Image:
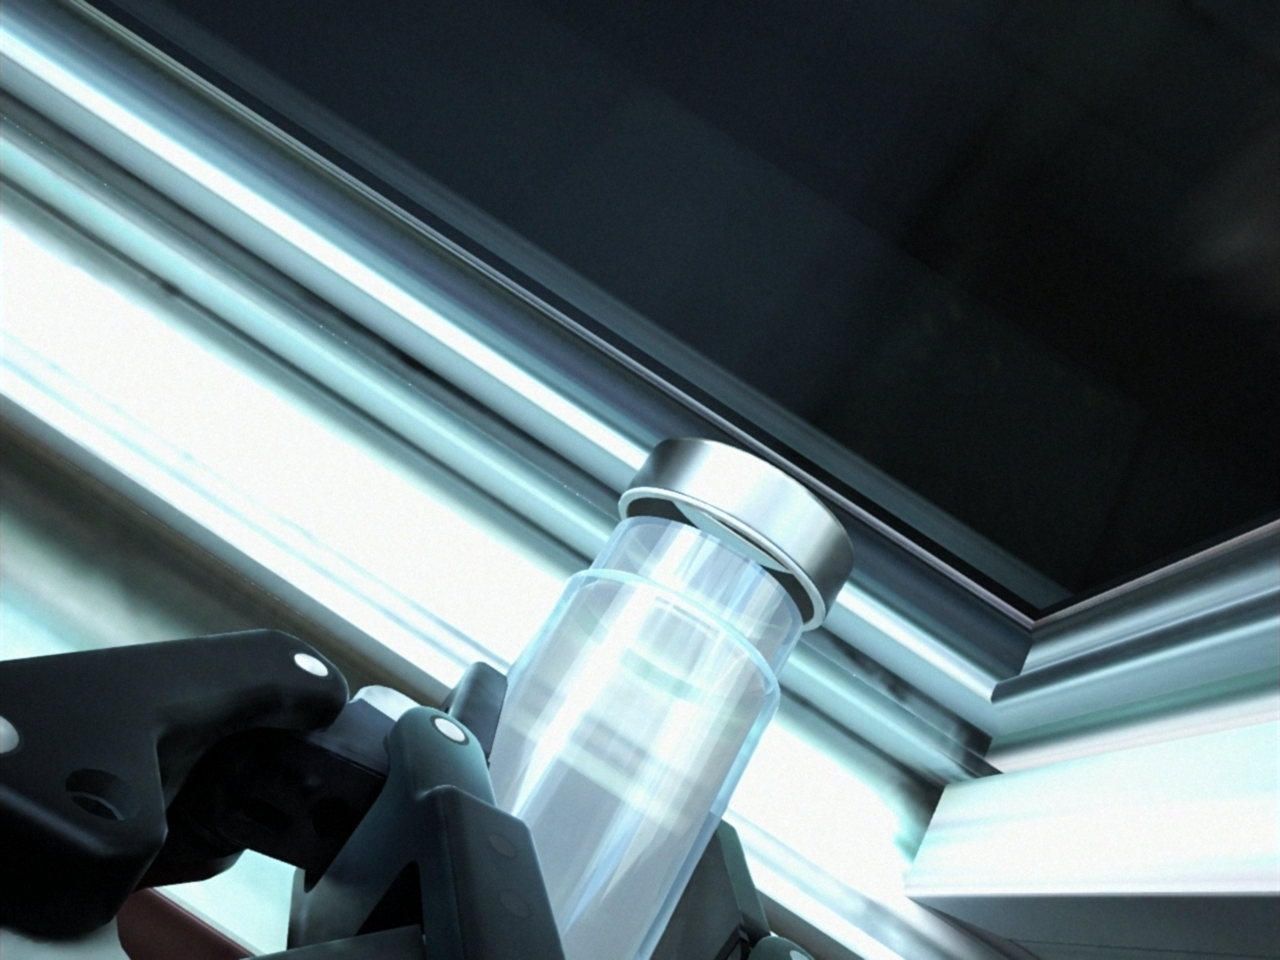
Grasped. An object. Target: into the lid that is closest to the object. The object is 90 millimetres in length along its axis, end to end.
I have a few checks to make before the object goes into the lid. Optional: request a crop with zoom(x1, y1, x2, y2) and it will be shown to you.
zoom(390, 300, 1050, 960)
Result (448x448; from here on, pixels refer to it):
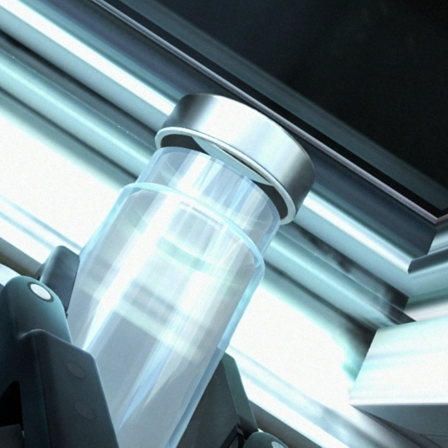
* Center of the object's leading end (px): [214, 192]
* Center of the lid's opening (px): [222, 179]
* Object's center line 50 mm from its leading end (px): [118, 360]
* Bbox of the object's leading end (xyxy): [151, 146, 280, 234]
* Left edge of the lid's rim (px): [160, 140]
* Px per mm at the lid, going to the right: 3.6
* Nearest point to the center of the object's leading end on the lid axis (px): [211, 197]
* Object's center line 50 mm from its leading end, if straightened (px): [112, 359]
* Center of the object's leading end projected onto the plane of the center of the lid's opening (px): [225, 173]

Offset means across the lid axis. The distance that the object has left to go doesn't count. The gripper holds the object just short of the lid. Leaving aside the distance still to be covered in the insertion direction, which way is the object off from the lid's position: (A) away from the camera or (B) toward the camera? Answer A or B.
B

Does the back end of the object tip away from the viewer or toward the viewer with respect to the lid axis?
Toward

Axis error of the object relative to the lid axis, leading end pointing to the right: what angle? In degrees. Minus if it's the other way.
-1
